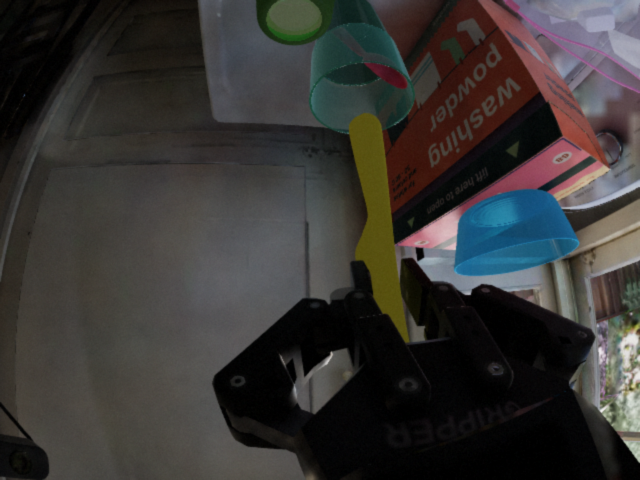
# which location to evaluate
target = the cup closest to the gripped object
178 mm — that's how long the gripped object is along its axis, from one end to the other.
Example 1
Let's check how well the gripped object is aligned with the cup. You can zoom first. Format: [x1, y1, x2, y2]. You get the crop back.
[250, 0, 450, 200]
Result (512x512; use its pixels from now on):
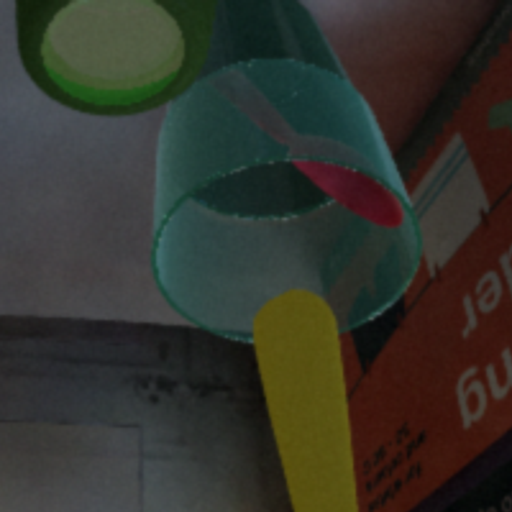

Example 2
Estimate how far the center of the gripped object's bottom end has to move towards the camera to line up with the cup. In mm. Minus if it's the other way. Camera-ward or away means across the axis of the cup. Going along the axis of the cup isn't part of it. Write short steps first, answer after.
Leading end at [293, 291], cup at [288, 260]
Gap along the axis ≈ 14.3 mm
Pushed straight in, it lands at [288, 259]
Its miss has a component of 0.2 px closer to the camera
Scale that way ≈ 2.15 px/mm
Offset = 0.2 / 2.15 = 0.1 mm
So: -0.1

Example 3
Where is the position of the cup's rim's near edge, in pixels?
[270, 160]

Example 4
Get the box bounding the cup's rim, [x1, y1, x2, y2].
[157, 158, 416, 340]

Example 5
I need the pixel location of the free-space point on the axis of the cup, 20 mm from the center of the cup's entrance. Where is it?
[295, 305]

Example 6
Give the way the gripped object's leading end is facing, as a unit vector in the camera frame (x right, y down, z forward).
[-0.02, -0.91, 0.41]

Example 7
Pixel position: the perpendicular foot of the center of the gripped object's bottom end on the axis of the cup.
[293, 291]

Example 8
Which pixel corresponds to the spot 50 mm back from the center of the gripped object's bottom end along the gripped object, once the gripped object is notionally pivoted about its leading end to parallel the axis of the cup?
[313, 424]
